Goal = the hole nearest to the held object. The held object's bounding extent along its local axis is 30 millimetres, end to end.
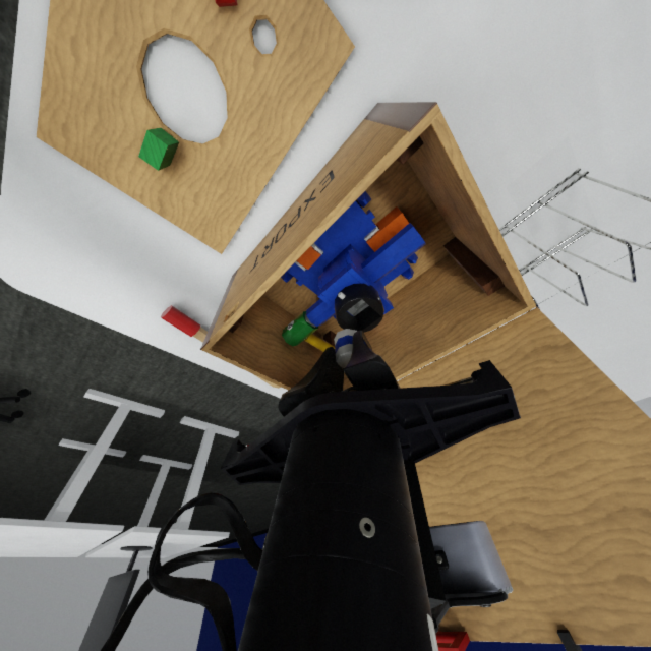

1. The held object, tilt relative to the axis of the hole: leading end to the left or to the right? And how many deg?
Right, 1°

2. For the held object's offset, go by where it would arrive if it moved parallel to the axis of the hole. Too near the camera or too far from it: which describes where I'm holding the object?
Too far from it.

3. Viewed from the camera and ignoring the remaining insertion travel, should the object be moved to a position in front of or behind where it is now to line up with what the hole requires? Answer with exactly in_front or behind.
in_front
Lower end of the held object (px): x=347, y=336
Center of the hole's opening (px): x=360, y=316
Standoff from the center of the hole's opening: 18.2 mm
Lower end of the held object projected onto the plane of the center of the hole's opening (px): x=344, y=323
